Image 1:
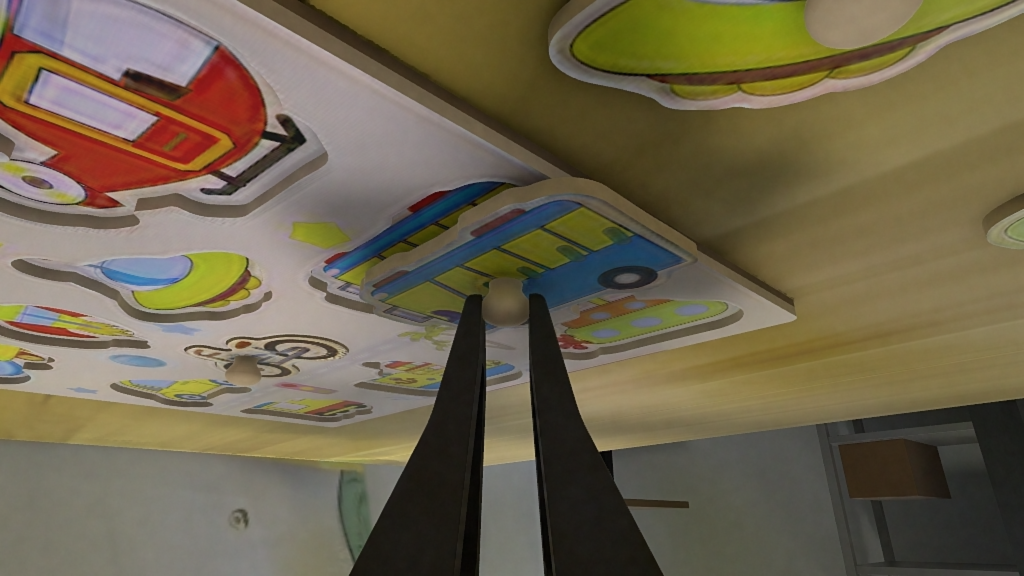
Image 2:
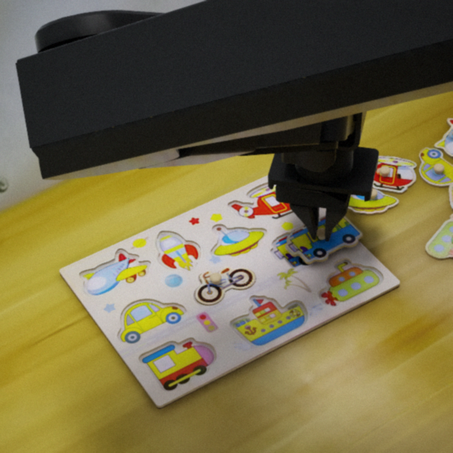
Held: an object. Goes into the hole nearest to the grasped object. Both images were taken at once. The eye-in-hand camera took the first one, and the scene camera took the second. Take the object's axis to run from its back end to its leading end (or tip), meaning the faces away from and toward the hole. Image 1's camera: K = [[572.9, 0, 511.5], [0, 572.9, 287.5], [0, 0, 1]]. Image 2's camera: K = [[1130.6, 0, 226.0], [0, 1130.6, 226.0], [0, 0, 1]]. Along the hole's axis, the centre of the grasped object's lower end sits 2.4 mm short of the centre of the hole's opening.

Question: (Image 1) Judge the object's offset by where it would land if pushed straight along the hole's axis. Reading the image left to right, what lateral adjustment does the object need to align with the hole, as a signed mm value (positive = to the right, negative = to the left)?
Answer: -14 mm
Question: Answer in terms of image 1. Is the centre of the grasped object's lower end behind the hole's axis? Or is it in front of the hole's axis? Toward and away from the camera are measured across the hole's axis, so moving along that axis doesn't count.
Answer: In front
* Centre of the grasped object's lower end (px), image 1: (507, 273)
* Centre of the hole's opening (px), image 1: (450, 273)
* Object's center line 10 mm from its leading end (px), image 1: (507, 312)
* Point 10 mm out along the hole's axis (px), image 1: (449, 310)
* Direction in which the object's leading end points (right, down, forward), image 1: [0.00, -0.92, 0.39]
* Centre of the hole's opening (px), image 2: (308, 243)
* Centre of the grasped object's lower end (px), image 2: (322, 240)
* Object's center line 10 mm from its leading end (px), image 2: (322, 233)
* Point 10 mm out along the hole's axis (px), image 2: (308, 236)
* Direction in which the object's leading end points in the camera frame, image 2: [0.05, 0.70, 0.71]
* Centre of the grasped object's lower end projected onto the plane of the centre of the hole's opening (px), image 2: (322, 241)
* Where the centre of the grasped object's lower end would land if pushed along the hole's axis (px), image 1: (507, 264)
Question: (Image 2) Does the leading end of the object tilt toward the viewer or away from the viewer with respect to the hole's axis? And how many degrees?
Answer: 0°
